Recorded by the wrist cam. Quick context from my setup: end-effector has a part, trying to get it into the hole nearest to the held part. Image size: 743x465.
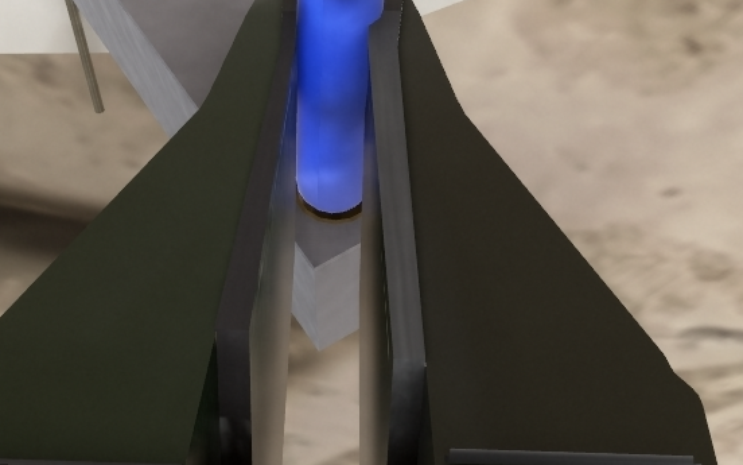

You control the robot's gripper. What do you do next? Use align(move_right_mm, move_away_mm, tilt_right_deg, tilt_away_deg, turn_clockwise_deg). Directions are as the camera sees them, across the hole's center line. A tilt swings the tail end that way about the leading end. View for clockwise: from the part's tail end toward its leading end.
align(0.5, 4.5, 0, 2, 0)
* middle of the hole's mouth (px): [337, 186]
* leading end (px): [334, 190]
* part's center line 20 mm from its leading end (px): [331, 101]
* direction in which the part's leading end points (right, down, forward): [0.00, 0.62, 0.79]
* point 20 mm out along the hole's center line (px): [334, 96]
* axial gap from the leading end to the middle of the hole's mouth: 5.6 mm
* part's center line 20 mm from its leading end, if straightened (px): [330, 97]
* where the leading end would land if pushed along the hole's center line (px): [335, 213]
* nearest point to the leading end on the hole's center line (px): [336, 162]
